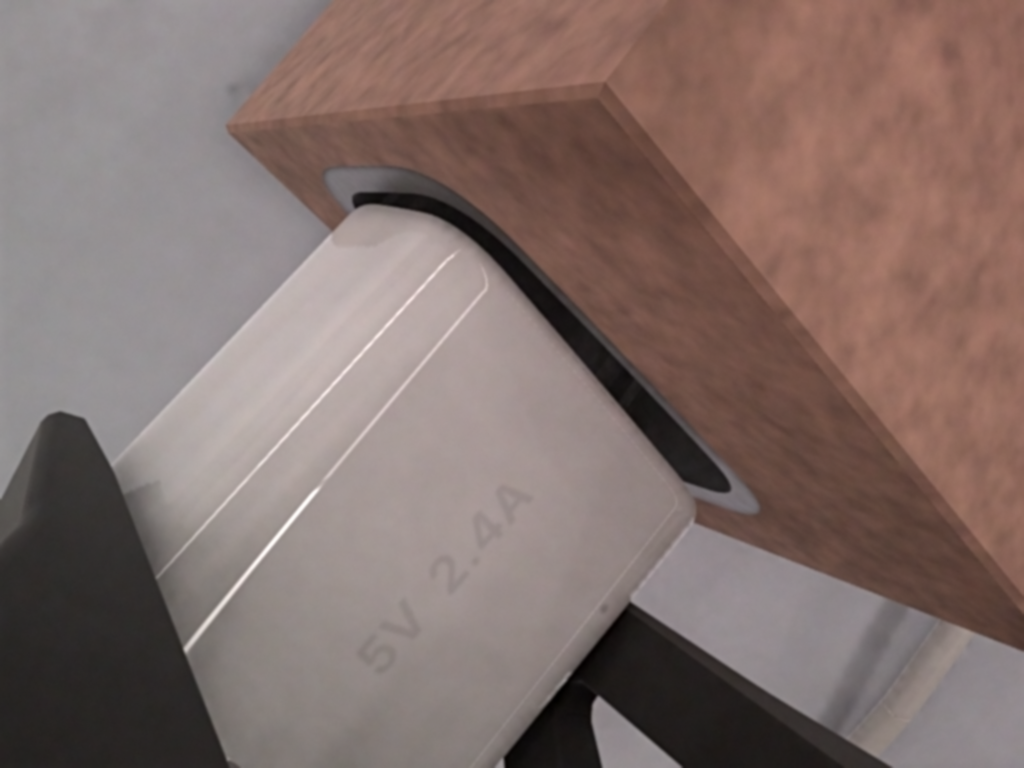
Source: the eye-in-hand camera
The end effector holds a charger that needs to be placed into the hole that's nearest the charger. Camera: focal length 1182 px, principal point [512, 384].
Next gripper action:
Tilt the charger's tail end 4° right, pivoting on its leading end. Shift the charger 2.9 mm farther from the camera. Then guide it straight in.
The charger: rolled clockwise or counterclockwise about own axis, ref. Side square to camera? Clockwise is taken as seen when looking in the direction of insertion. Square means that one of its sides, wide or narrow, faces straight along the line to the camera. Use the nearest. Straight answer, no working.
Clockwise
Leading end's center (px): [537, 358]
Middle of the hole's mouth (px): [542, 348]
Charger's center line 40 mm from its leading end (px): [286, 643]
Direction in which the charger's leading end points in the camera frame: [0.65, -0.74, 0.20]
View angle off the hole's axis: 75°
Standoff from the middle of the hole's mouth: 2.0 mm
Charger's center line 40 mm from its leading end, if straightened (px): [309, 663]
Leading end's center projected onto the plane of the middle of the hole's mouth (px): [547, 343]
